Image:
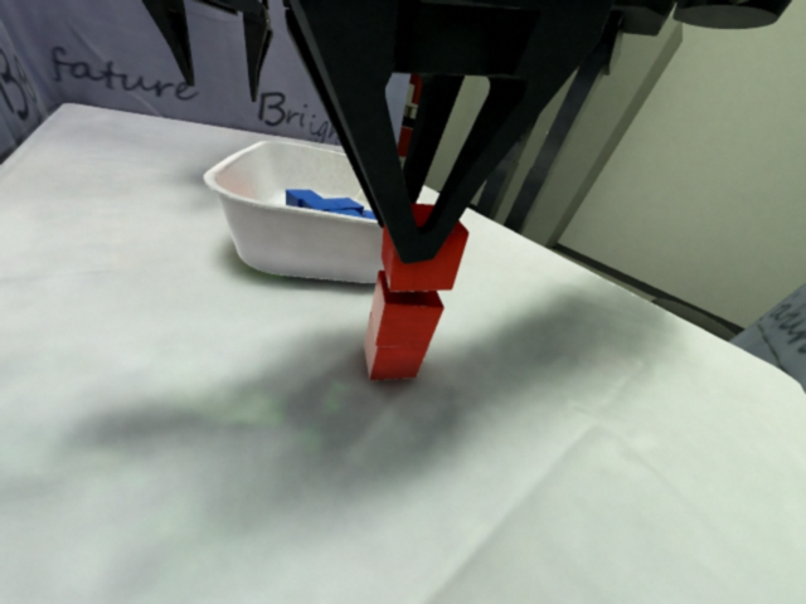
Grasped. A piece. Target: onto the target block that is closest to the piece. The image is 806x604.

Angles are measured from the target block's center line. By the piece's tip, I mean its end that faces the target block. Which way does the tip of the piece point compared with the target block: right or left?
Right

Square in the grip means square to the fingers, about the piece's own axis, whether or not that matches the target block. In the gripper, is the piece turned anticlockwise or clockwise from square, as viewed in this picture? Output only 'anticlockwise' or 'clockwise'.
clockwise

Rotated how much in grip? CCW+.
-8°

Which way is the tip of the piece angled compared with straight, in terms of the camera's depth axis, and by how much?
Away from the camera, 4°

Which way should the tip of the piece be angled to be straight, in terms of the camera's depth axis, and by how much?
Toward the camera, 4°

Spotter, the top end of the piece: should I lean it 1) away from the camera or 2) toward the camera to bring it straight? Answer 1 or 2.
1
